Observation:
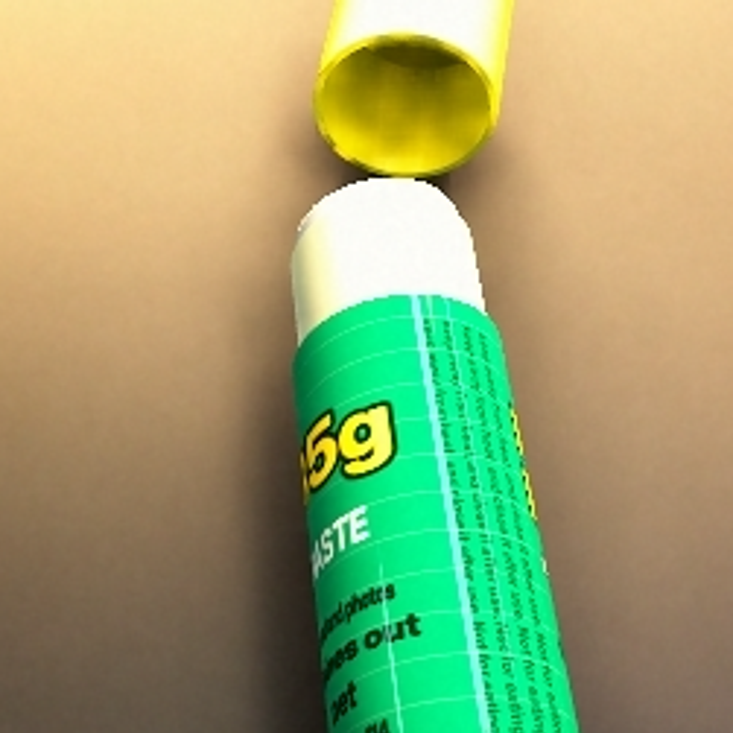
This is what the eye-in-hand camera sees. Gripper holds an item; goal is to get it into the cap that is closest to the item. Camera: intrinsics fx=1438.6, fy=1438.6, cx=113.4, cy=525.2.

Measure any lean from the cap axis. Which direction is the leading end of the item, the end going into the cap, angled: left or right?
left
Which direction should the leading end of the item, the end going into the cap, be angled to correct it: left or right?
right
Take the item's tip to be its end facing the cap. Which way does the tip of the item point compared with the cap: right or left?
Left
